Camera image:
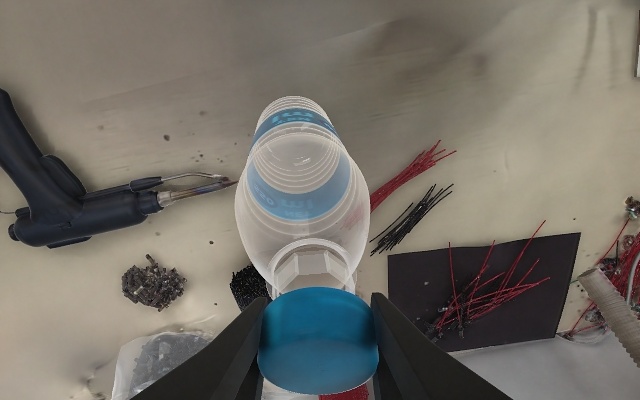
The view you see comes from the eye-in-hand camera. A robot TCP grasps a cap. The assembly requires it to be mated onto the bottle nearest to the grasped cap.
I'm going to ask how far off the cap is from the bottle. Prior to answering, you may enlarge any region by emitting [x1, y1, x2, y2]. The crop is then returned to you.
[240, 210, 400, 370]
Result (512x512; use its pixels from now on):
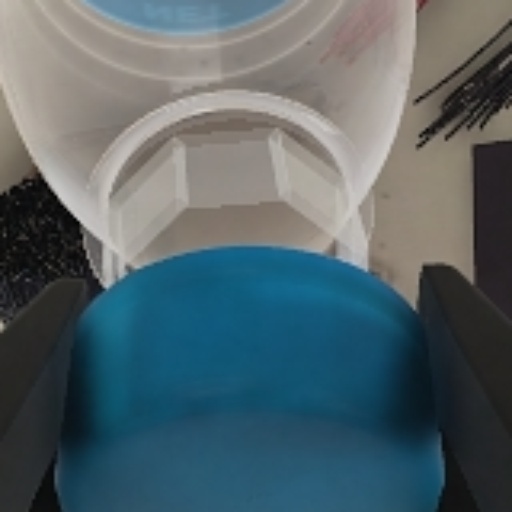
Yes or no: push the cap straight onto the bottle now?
No. Swing the cap's back end 6° right and 13° towards the camera, pivoting on its leading end. Shift the cap 1 mm towards the camera. Then push it straight on.
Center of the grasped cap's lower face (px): (249, 357)
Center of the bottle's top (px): (238, 302)
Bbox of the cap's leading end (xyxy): [71, 241, 428, 453]
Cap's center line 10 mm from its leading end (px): (249, 460)
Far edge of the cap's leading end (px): (264, 452)
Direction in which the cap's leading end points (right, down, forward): [-0.01, -0.61, 0.79]
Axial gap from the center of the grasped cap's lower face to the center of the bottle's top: 7 mm
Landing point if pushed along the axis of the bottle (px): (243, 307)
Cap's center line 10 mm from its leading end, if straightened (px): (259, 441)
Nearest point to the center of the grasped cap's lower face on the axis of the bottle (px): (244, 351)
